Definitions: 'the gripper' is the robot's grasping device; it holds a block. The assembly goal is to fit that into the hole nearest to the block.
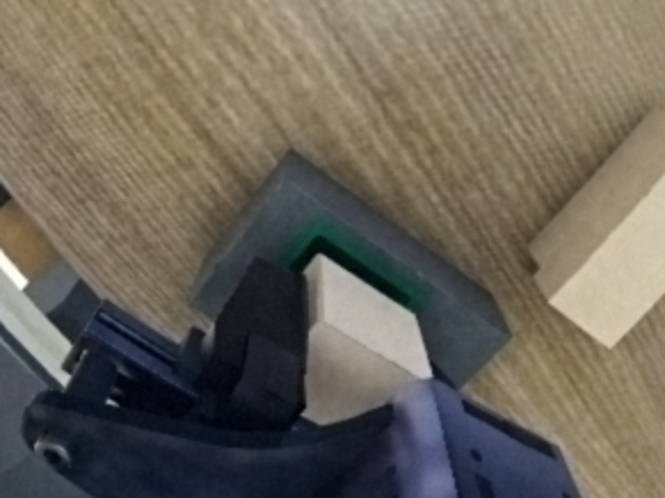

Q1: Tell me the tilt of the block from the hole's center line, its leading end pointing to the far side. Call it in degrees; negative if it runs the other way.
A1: 1
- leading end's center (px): (333, 327)
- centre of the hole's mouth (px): (330, 307)
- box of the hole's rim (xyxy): [248, 232, 413, 373]
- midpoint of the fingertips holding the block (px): (331, 344)
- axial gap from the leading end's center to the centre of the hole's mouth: 12.1 mm
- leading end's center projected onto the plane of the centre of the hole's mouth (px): (332, 302)
